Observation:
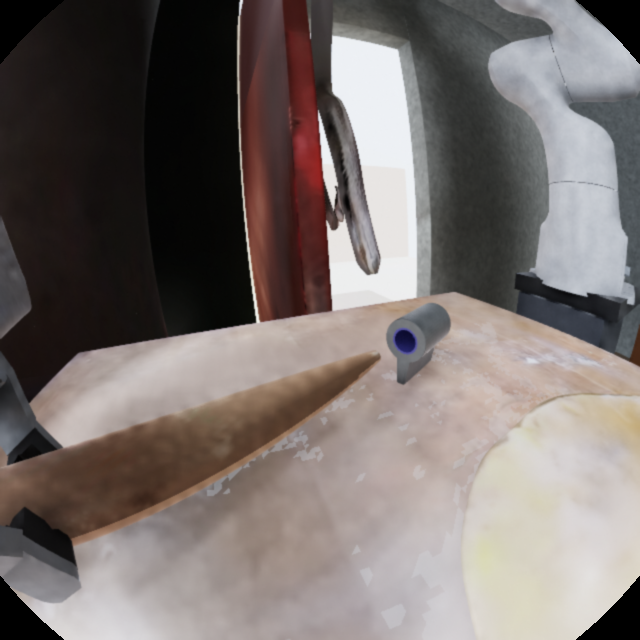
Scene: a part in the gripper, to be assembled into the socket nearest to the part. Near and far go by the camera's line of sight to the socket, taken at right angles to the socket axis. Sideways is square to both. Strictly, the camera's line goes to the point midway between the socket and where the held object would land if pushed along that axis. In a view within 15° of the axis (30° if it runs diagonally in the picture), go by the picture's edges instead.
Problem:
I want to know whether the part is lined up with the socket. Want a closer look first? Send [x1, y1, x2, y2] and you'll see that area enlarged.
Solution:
[310, 310, 420, 420]
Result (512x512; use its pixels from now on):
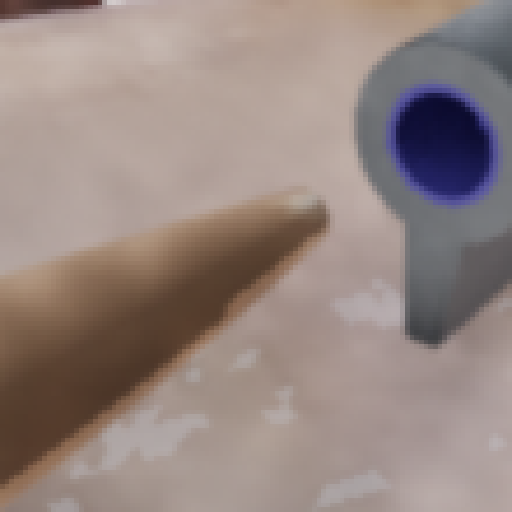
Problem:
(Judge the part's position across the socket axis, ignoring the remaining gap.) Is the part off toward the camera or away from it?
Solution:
away
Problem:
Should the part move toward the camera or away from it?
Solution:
toward
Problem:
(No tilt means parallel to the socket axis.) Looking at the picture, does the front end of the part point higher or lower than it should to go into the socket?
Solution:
lower
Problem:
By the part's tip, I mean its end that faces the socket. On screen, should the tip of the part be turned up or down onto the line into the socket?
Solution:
up
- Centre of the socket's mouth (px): (442, 145)
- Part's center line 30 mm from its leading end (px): (114, 321)
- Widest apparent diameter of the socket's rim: 111 px
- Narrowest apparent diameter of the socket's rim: 89 px
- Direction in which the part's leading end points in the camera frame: [0.72, -0.24, 0.65]
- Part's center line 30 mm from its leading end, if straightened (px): (118, 332)
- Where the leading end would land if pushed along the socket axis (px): (396, 156)
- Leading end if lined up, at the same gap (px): (359, 202)
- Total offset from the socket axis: 6.6 mm
